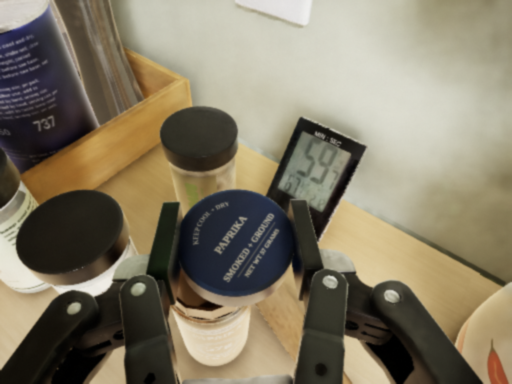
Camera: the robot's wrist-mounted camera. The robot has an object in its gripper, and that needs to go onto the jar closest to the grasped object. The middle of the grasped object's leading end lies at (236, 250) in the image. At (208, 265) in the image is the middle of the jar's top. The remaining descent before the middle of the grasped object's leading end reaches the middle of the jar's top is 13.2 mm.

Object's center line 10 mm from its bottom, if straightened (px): (235, 238)
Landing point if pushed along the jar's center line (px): (236, 264)
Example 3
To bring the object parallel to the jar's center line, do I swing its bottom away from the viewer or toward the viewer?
Toward
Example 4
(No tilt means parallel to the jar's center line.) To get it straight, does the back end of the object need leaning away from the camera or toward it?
Away from the camera
